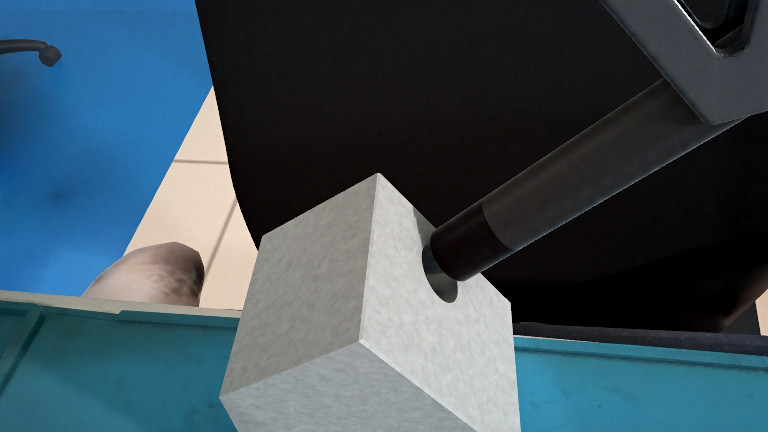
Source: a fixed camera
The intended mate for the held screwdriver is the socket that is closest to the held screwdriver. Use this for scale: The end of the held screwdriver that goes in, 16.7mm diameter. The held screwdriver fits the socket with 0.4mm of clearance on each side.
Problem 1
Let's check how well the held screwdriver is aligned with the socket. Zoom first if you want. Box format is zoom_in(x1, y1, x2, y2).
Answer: zoom_in(360, 80, 630, 350)
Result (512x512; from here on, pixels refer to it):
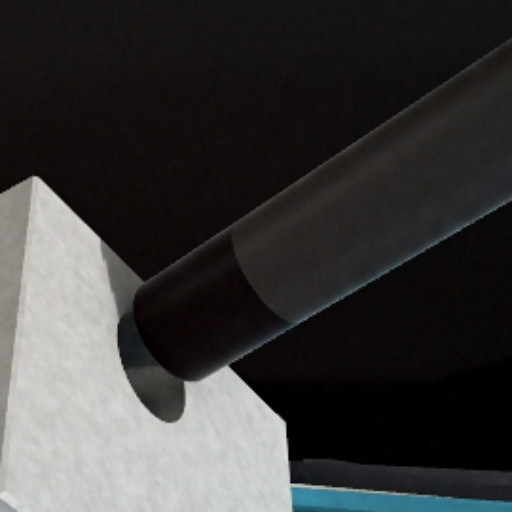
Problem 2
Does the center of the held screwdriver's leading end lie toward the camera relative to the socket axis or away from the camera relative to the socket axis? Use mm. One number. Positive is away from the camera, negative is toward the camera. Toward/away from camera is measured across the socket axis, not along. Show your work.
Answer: Leading end at [167, 335], socket at [152, 365]
Gap along the axis ≈ 2.8 mm
Pushed straight in, it lands at [151, 341]
Its miss has a component of 9.1 px away from the camera
Scale that way ≈ 2.97 px/mm
Offset = 9.1 / 2.97 = 3.1 mm
So: 3.1
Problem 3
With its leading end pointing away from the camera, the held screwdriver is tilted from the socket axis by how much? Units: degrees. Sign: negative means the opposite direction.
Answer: 3
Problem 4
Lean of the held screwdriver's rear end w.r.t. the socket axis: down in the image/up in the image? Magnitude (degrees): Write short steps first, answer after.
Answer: Leading end at [167, 335]
50 mm back along its center line: [460, 151]
If it were straight, that would be at [488, 192]
The difference has a component of 47.8 px up in the image
At about 7.82 px/mm, that's 47.8 / 7.82 = 6.1 mm
Its rear end leans asin(6.1 / 50) = 7° that way, so its leading end points down in the image
So: Up, 7°
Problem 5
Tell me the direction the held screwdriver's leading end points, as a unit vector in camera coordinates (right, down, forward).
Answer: [-0.70, 0.50, 0.51]
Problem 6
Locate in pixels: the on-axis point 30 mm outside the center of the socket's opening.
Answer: [335, 286]
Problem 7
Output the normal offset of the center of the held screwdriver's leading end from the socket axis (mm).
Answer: 4.5 mm
